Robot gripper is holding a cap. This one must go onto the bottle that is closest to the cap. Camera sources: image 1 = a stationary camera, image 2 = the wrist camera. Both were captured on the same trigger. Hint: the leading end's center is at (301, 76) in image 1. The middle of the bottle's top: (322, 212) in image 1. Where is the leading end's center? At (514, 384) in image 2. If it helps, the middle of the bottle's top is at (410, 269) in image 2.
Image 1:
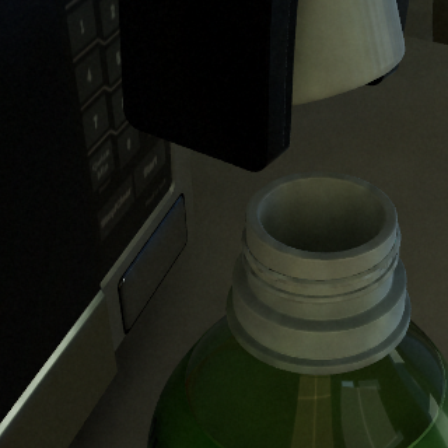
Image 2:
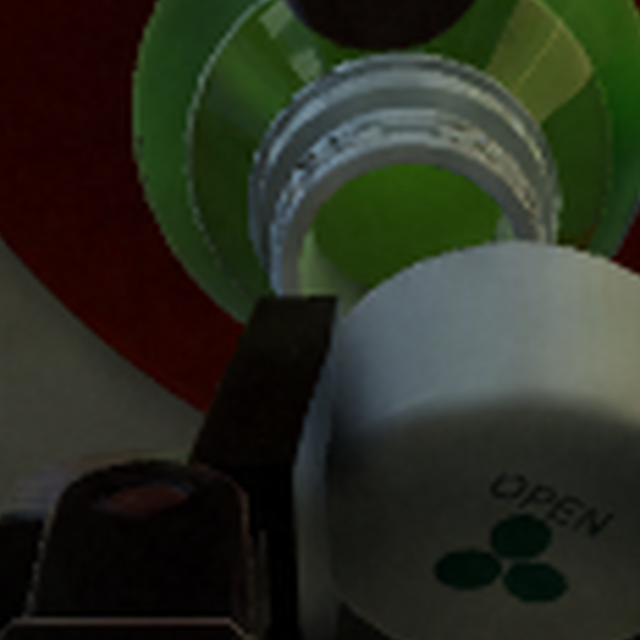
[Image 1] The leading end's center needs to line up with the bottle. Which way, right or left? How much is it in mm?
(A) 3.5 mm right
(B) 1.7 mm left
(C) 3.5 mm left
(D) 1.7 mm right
A

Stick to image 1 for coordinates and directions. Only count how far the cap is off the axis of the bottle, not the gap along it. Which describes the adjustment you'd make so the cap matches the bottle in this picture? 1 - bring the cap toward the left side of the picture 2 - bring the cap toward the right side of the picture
2

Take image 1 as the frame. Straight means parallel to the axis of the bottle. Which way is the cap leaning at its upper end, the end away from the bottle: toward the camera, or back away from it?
Back away from it

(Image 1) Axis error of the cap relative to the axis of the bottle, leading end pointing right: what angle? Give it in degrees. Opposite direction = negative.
+14

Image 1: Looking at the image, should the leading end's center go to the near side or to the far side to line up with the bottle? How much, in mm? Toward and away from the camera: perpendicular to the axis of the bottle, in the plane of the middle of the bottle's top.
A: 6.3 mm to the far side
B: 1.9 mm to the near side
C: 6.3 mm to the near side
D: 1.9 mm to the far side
A
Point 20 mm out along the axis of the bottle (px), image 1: (325, 105)
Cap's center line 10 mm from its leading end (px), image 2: (515, 473)
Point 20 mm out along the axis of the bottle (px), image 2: (417, 348)
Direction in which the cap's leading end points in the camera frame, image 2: [0.03, -0.47, 0.88]
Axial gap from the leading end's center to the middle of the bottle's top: 28.2 mm
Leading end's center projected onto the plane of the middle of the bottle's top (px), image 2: (487, 267)
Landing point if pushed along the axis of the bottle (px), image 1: (299, 235)

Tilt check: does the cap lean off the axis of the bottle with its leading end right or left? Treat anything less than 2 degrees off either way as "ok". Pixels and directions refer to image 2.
Right

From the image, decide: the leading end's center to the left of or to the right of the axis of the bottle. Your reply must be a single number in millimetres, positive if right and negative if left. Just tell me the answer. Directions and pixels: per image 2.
+7.2

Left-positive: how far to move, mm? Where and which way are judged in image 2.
7.2 mm
